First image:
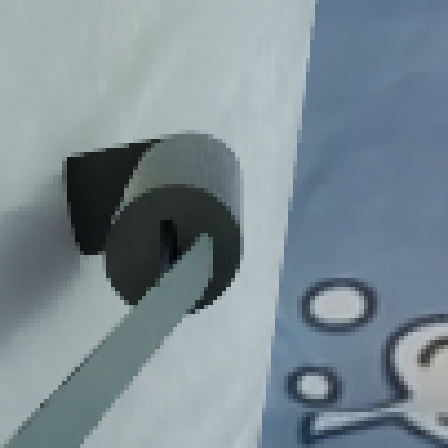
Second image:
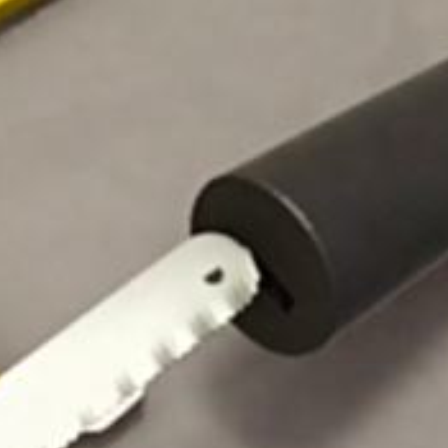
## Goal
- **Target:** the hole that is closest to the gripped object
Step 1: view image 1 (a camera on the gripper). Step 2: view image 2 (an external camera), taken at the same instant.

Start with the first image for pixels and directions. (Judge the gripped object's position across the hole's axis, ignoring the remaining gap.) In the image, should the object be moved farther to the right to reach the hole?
No
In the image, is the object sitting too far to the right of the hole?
Yes
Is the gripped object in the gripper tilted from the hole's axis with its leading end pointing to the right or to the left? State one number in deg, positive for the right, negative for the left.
+14
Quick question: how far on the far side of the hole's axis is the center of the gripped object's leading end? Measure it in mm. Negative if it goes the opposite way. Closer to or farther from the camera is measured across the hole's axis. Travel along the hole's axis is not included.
-1.9
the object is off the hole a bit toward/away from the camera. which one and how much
toward, 1.9 mm
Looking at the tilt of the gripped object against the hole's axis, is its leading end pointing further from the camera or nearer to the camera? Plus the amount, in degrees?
Nearer, 4 degrees
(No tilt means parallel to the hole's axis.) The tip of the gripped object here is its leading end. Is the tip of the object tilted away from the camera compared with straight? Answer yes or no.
no
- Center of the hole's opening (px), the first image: (171, 254)
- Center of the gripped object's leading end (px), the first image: (211, 255)
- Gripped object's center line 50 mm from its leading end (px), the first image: (123, 356)
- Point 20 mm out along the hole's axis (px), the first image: (165, 284)
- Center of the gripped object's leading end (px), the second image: (247, 250)
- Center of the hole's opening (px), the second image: (258, 269)
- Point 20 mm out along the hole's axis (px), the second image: (150, 335)
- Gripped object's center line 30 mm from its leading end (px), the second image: (64, 388)
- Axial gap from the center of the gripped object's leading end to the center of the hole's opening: 5.4 mm
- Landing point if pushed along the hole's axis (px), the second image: (275, 233)
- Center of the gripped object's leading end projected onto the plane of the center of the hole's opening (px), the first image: (212, 247)
